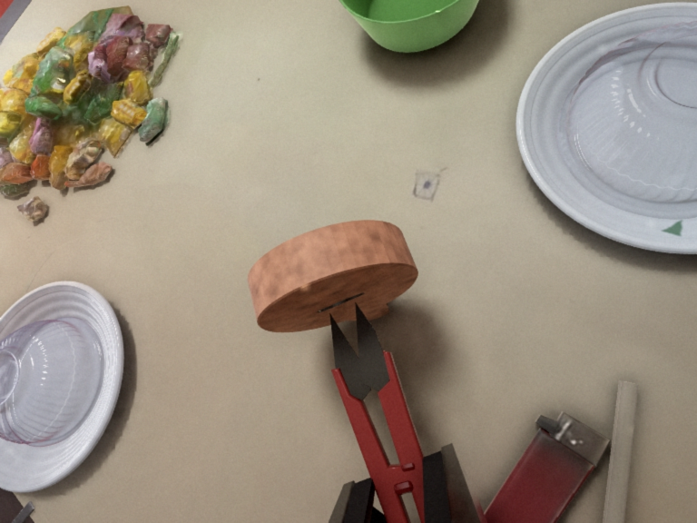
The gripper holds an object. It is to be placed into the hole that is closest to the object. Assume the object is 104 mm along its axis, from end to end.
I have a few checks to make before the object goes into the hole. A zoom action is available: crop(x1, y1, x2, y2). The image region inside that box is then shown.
crop(240, 260, 450, 470)
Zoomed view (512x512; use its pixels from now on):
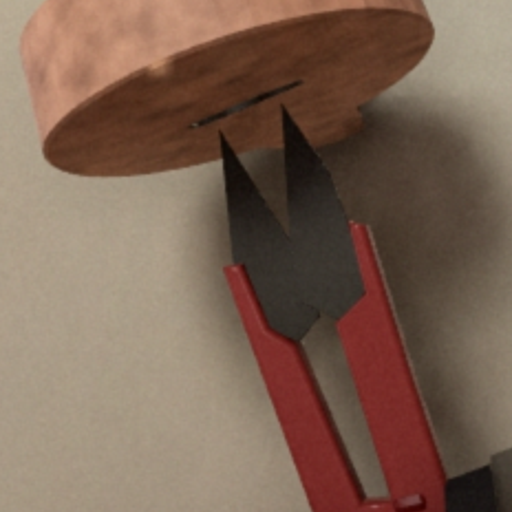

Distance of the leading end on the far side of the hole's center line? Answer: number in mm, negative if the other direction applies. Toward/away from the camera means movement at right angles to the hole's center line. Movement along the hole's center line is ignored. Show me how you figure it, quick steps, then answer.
Leading end at (250, 116), hole at (245, 104)
Gap along the axis ≈ 1.5 mm
Pushed straight in, it lands at (247, 108)
Its miss has a component of 4.1 px away from the camera
Scale that way ≈ 1.58 px/mm
Offset = 4.1 / 1.58 = 2.6 mm
Answer: +2.6

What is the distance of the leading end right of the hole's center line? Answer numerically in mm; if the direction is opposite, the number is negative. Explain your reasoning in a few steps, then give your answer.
Leading end at (250, 116), hole at (245, 104)
Gap along the axis ≈ 1.5 mm
Pushed straight in, it lands at (247, 108)
Its miss has a component of 1.4 px right
Scale that way ≈ 5.86 px/mm
Offset = 1.4 / 5.86 = 0.2 mm
Answer: +0.2
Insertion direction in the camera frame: [-0.30, -0.88, 0.36]
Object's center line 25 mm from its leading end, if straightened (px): (296, 258)
